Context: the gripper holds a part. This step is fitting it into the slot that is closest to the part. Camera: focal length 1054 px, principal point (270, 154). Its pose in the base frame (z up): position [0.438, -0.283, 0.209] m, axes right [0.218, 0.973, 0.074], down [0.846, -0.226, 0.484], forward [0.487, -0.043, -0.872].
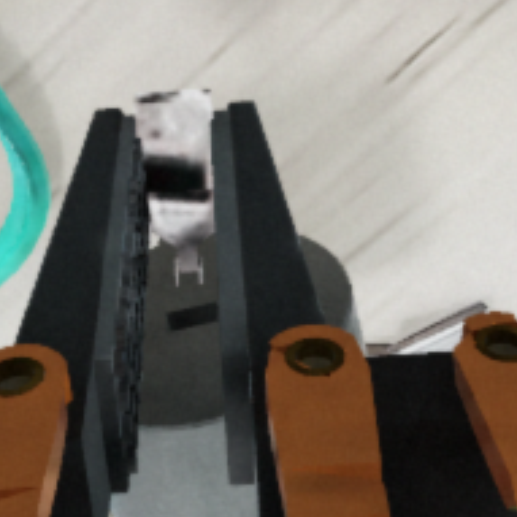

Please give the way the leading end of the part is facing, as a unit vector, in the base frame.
[0.98, -0.18, 0.00]

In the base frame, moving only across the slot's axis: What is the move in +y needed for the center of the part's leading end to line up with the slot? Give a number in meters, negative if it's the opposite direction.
0.000

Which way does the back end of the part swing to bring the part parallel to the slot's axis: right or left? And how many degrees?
left, 10.3 degrees

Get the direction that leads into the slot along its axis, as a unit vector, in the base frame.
[1.00, 0.00, 0.00]

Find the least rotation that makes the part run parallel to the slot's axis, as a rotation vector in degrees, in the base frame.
[0, 0, 11]

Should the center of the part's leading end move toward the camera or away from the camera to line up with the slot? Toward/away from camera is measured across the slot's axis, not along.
away

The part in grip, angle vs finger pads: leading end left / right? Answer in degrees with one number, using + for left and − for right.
-0.5
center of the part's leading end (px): (189, 277)
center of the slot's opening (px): (200, 315)
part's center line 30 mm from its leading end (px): (175, 124)
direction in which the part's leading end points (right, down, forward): [0.04, 0.87, 0.49]
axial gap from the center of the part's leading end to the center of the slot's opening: 0.010 m
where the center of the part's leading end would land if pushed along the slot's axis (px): (203, 321)
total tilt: 10.5 degrees
